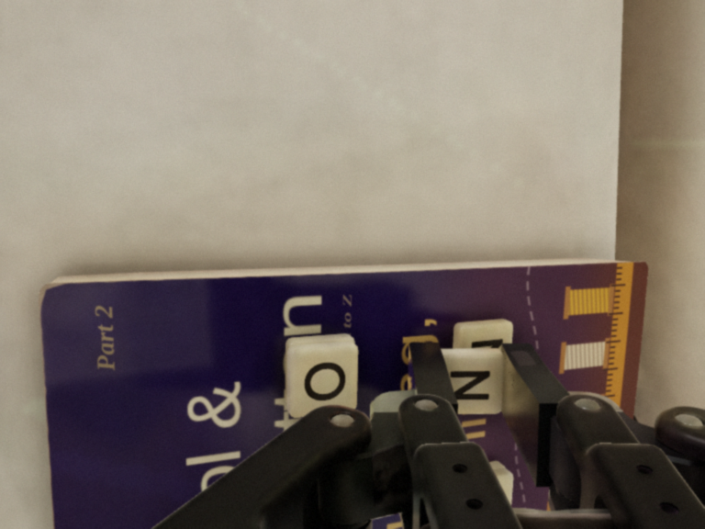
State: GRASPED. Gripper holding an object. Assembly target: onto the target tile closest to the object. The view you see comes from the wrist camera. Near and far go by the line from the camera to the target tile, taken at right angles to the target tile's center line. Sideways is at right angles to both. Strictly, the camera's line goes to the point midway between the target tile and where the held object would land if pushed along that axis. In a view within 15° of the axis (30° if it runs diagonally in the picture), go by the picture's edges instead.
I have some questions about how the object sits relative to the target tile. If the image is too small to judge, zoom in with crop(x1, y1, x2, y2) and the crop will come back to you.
crop(380, 240, 570, 430)
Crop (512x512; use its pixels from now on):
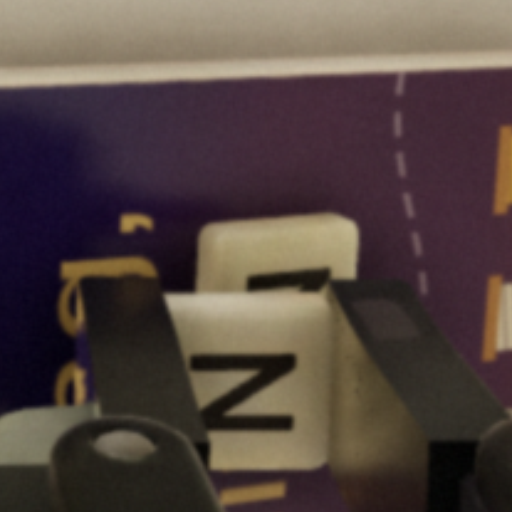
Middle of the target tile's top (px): (287, 308)
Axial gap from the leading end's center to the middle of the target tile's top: 6.2 mm
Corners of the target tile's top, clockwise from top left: (217, 232), (363, 219), (353, 379), (209, 398)
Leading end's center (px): (235, 373)
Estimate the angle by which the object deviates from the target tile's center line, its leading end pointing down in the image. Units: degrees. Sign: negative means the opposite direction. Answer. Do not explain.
-16.4
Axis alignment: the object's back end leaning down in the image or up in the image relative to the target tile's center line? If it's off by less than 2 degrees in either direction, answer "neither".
Down
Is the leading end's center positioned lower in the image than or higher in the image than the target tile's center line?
Lower
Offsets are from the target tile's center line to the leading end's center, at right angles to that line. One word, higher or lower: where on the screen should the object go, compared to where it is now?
higher
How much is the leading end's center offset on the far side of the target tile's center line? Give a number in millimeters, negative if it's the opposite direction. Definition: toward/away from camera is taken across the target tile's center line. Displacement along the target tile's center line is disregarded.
-6.5
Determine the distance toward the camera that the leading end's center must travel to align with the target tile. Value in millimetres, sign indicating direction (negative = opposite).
-6.5
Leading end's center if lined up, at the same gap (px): (318, 324)
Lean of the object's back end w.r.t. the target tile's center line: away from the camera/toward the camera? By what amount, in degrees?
15.7 degrees toward
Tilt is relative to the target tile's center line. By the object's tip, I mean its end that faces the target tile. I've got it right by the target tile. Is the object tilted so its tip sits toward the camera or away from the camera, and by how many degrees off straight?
Tip away from the camera, 15.7°
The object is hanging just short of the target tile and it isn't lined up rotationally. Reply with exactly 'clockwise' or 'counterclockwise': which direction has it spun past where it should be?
counterclockwise
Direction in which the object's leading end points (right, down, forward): [0.03, -0.26, 0.97]
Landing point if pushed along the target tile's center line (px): (206, 354)
